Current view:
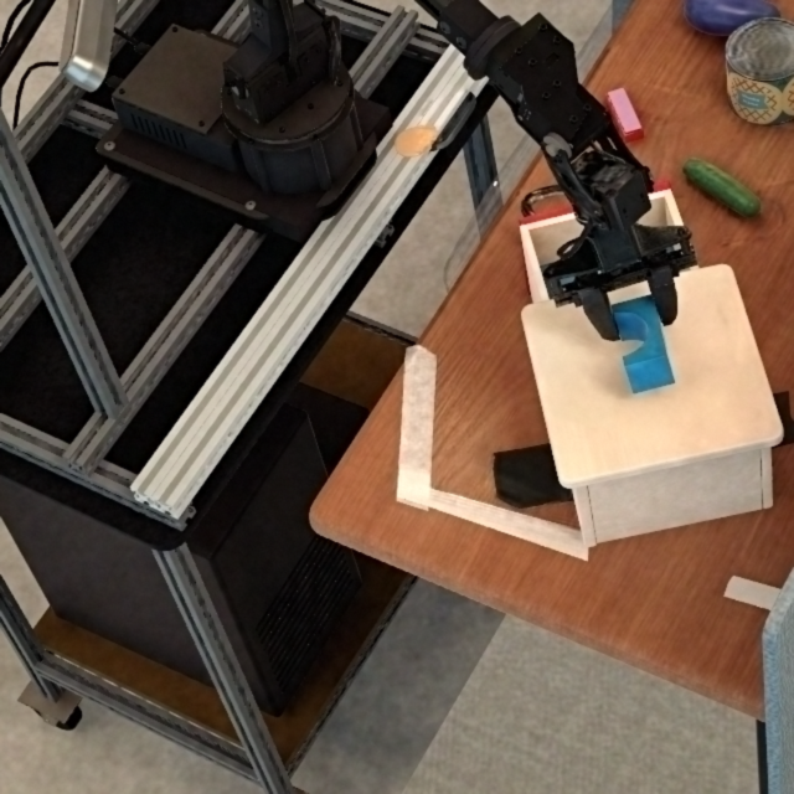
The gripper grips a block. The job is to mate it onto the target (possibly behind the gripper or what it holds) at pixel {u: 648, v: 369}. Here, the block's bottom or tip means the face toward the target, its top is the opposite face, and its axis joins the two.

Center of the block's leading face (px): [647, 357]
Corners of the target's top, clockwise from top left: [519, 305], [731, 259], [785, 436], [560, 483]
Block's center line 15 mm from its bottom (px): [642, 342]
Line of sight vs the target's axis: 35 deg
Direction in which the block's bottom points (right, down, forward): [0.28, 0.65, 0.70]
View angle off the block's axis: 44 deg
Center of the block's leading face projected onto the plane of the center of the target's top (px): [648, 370]
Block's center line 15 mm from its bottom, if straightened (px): [646, 344]
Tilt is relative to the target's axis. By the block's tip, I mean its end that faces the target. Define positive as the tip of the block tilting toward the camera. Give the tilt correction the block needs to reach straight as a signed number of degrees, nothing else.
-8
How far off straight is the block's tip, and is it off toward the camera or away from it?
8°, toward the camera
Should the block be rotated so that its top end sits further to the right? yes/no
yes
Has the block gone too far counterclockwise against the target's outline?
No
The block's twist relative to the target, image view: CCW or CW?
CW
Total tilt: 11 deg
